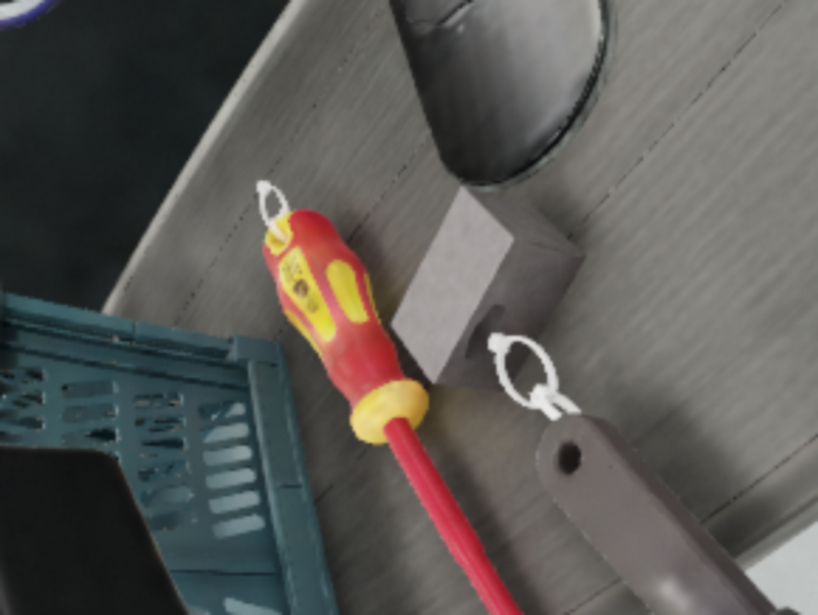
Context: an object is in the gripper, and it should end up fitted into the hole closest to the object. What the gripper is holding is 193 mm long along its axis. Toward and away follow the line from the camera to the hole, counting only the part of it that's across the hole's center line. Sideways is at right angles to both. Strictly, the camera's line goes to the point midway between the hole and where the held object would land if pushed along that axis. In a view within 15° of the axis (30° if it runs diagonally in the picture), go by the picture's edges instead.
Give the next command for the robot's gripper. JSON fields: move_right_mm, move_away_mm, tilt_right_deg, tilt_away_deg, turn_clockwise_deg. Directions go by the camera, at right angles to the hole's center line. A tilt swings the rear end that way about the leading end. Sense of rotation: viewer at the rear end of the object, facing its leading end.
{"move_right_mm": -1.3, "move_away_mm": -1.7, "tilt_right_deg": -1, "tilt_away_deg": 1, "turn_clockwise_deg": 0}
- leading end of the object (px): [493, 335]
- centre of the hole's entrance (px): [484, 332]
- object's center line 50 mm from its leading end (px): [600, 455]
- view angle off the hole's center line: 48°
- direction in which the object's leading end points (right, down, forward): [-0.51, -0.44, 0.74]
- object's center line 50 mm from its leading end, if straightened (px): [598, 458]
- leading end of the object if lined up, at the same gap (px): [486, 335]
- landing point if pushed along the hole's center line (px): [491, 332]
